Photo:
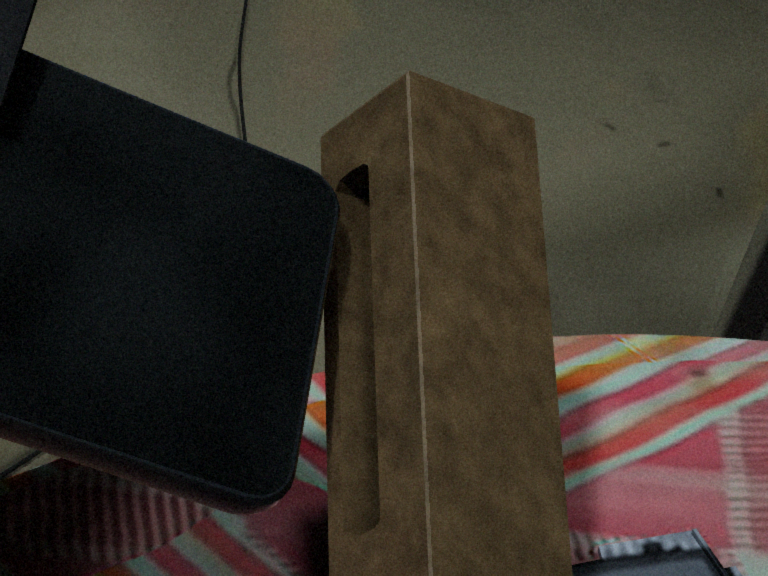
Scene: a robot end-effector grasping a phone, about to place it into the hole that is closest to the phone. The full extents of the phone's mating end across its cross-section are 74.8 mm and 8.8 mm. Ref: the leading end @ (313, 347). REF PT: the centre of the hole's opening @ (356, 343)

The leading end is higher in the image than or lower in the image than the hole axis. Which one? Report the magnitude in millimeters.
3 mm lower
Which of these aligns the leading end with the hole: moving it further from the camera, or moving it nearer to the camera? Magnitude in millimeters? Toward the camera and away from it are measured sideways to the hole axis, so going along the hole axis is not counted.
0 mm
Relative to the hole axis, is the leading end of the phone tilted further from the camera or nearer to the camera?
Nearer
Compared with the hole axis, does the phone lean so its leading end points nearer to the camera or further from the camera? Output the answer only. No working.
Nearer
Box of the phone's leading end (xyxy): [276, 196, 347, 510]
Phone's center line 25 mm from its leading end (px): (195, 303)
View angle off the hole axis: 57°
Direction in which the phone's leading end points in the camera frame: [0.87, 0.34, 0.35]
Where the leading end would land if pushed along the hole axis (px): (352, 357)
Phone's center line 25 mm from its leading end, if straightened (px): (202, 319)
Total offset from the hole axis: 3 mm
